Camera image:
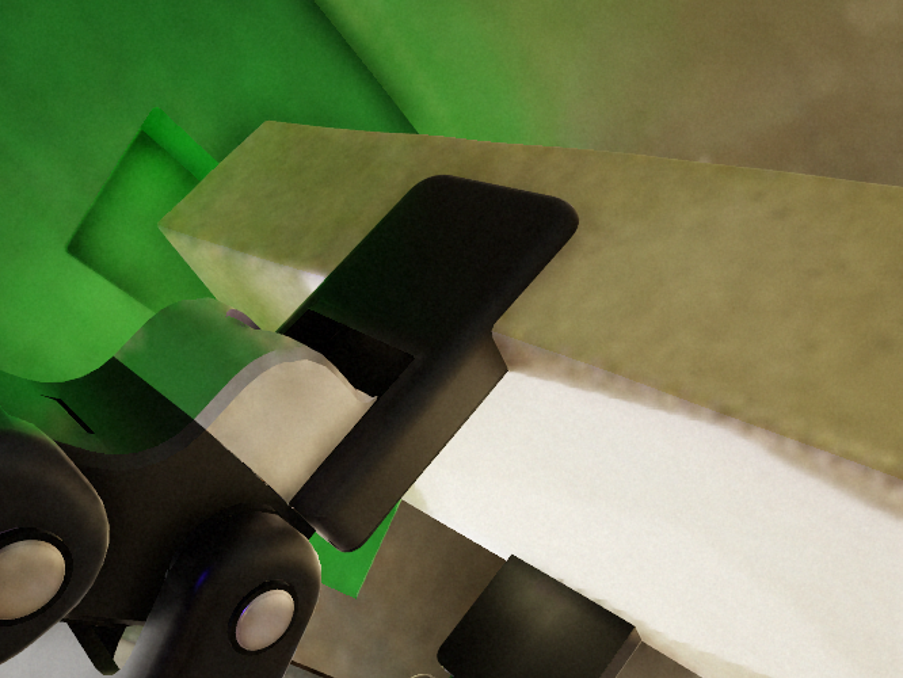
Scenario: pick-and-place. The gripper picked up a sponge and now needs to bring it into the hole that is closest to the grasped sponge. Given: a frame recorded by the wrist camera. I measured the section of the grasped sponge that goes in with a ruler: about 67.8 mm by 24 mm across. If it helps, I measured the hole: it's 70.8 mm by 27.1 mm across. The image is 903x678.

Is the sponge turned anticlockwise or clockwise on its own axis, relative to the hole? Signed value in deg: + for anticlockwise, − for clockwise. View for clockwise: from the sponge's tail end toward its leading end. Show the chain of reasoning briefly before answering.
Across its leading end, its midline runs from [271, 369] to [359, 273]
Matched to the hole, that would run from [279, 376] to [352, 264]
So it's rolled about 12° clockwise
Final answer: -12

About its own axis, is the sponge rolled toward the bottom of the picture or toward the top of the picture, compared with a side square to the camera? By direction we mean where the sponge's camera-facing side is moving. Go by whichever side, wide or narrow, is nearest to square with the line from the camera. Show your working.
Across its leading end, its midline runs from [271, 369] to [359, 273]
Square to the camera, that would run from [290, 382] to [342, 257]
So it's rolled about 25° toward the top of the picture
Final answer: Up

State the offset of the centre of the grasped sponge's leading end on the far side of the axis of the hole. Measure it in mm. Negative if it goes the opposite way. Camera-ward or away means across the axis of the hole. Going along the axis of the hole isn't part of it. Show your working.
Leading end at [316, 320], hole at [265, 299]
Gap along the axis ≈ 10.3 mm
Pushed straight in, it lands at [280, 313]
Its miss has a component of 17.0 px further from the camera
Scale that way ≈ 4.33 px/mm
Offset = 17.0 / 4.33 = 3.9 mm
Final answer: +3.9

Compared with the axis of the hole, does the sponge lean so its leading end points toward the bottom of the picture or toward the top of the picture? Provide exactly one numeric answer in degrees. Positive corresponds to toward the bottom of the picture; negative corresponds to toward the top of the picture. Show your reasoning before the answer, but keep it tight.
Leading end at [316, 320]
50 mm back along its center line: [545, 416]
If it were straight, that would be at [565, 362]
The difference has a component of 55.7 px toward the bottom of the picture
At about 7.58 px/mm, that's 55.7 / 7.58 = 7.3 mm
Its tail end leans asin(7.3 / 50) = 8° that way, so its leading end points toward the top of the picture
Final answer: -8

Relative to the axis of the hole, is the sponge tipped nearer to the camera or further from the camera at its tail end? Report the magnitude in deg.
Nearer, 2 degrees
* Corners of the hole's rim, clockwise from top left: [154, 103], [401, 332], [346, 444], [61, 249]
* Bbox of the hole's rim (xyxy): [61, 103, 401, 444]
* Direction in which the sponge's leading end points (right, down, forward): [-0.66, -0.29, 0.69]
